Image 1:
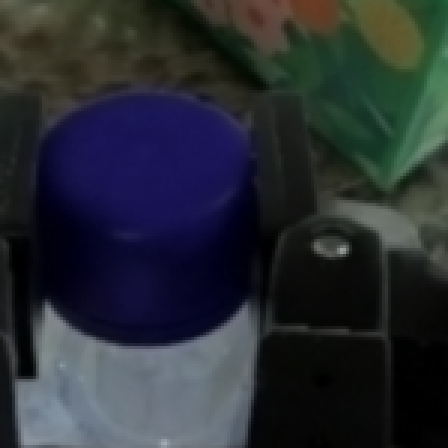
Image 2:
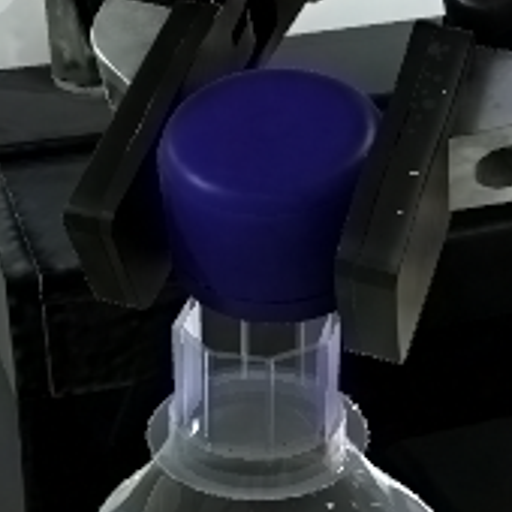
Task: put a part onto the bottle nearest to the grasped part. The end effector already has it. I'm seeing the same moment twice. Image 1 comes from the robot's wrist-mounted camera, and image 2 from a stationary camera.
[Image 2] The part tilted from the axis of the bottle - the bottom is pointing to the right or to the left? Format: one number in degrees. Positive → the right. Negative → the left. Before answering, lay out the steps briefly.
Bottom at x=278, y=247
20 mm back along its center line: x=272, y=128
If it were straight, that would be at x=280, y=105
The difference has a component of 8.1 px to the left
At about 8.01 px/mm, that's 8.1 / 8.01 = 1.0 mm
Its tail end leans asin(1.0 / 20) = 3° that way, so its bottom points to the right
Answer: +3

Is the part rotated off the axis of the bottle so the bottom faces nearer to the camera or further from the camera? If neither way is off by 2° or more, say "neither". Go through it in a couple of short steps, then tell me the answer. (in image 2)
If it were straight, the part would be seen about 64° from end-on
It's seen about 47° from end-on
Its tail end leans 64 - 47 = 17° nearer to the camera, so its bottom points further from the camera
Answer: further

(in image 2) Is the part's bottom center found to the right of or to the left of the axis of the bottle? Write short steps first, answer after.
Bottom at x=278, y=247, bottle at x=256, y=319
Gap along the axis ≈ 12.7 mm
Pushed straight on, it lands at x=277, y=328
Its miss has a component of 21.0 px to the right
Scale that way ≈ 7.13 px/mm
Offset = 21.0 / 7.13 = 2.9 mm
Answer: right

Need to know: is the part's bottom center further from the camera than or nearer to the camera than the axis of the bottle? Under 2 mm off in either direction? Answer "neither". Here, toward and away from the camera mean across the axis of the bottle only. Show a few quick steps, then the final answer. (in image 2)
Image 2: bottom at x=278, y=247, bottle at x=256, y=319
Image 1: bottom at x=147, y=266, bottle at x=170, y=317
Let g be the gap along the axis, d the offset away from image 2's camera, and s the offset to the right in image 2
s ≈ 2.9 mm
In image 2 it looks 9.7 mm out along the axis: 0.87 g + 0.49 d = 9.7
In image 1 it looks 6.3 mm out along the axis: 0.43 g - 0.81 d - 0.41 s = 6.3
Solving: g = 12.6 mm, d = -2.6 mm
Answer: nearer
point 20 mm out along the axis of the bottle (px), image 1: x=178, y=251
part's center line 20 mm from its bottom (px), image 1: x=144, y=154
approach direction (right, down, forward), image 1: [-0.06, 0.47, 0.88]
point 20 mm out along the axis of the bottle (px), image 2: x=257, y=188
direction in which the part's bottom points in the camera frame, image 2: [0.10, 0.68, 0.72]
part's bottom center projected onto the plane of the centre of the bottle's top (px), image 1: x=144, y=307
